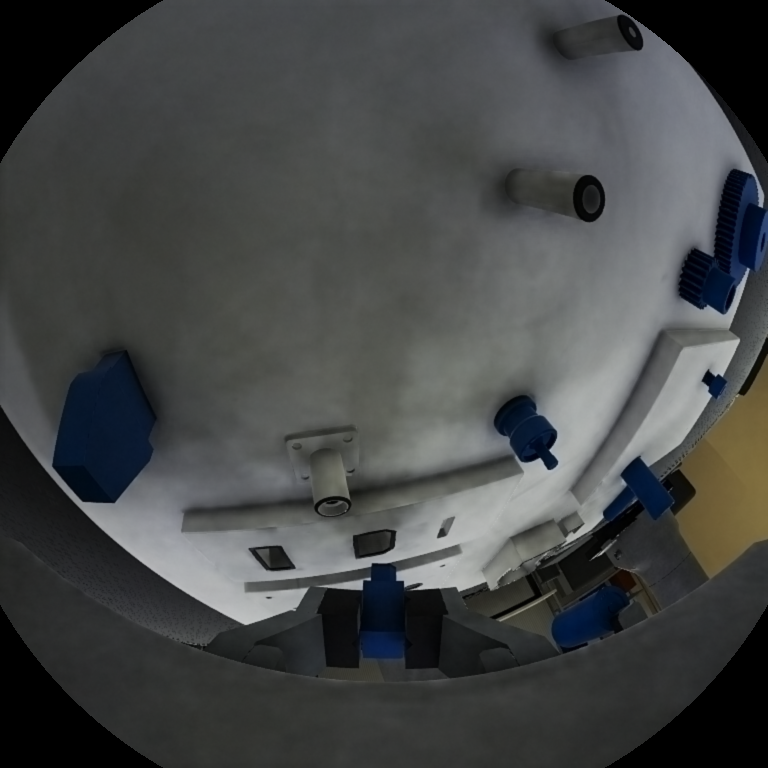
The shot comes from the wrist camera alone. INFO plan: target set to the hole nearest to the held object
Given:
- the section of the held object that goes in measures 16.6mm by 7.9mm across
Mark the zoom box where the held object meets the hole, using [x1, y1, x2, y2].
[300, 520, 480, 700]
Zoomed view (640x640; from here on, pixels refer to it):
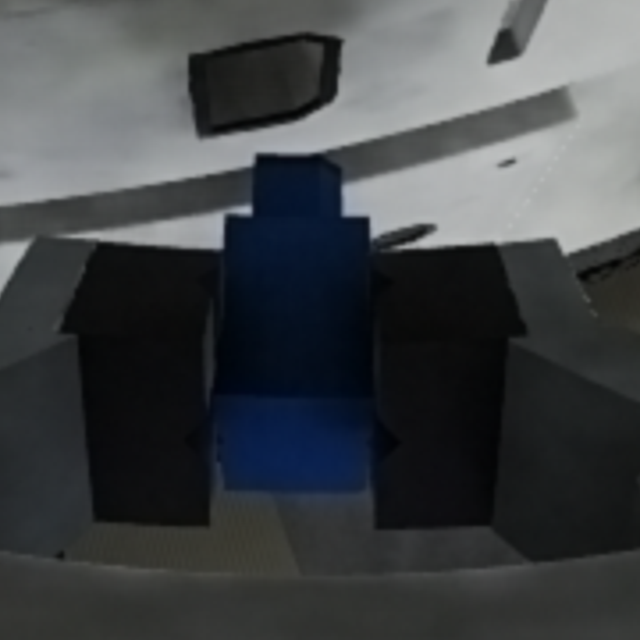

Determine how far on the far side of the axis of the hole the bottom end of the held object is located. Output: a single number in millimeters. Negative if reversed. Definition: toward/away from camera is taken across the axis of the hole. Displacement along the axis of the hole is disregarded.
0

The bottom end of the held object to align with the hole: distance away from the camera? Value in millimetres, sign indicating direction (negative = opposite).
0

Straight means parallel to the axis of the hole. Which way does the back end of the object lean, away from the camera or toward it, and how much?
Toward the camera, 21 degrees.

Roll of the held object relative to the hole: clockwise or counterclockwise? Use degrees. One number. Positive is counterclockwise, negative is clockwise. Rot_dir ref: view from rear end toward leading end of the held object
-1
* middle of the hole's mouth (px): (266, 87)
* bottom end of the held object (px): (298, 206)
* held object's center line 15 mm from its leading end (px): (296, 335)
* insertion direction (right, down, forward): [-0.25, -0.58, 0.77]
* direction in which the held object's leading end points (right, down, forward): [0.01, -0.30, 0.96]
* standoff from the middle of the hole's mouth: 13 mm
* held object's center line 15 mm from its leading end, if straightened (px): (340, 348)
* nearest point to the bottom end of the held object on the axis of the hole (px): (298, 204)
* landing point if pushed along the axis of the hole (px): (266, 89)
